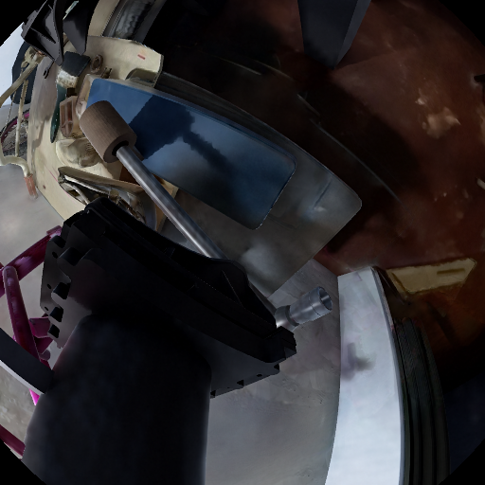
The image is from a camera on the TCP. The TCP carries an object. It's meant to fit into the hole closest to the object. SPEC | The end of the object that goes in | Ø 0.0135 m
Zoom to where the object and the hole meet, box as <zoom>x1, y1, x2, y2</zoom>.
<zoom>90, 110, 190, 210</zoom>
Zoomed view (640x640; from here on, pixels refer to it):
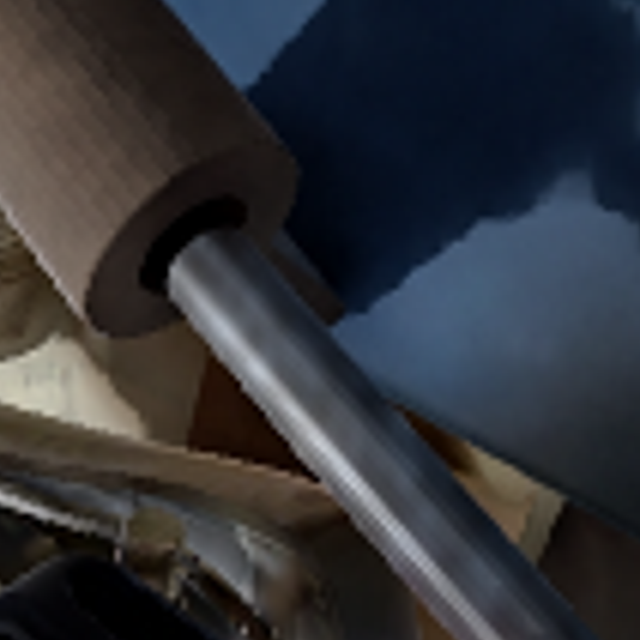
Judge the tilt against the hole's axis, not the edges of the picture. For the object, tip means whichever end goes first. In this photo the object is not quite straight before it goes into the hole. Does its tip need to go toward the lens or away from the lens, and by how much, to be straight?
Toward the lens, 9°
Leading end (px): (204, 260)
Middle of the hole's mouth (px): (193, 245)
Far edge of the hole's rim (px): (211, 267)
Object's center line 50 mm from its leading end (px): (399, 491)
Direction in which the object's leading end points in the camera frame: [-0.68, -0.73, -0.05]
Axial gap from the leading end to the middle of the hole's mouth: 5 mm
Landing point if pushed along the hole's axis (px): (187, 238)
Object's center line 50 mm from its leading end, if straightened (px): (405, 509)
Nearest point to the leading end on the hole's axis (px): (210, 266)
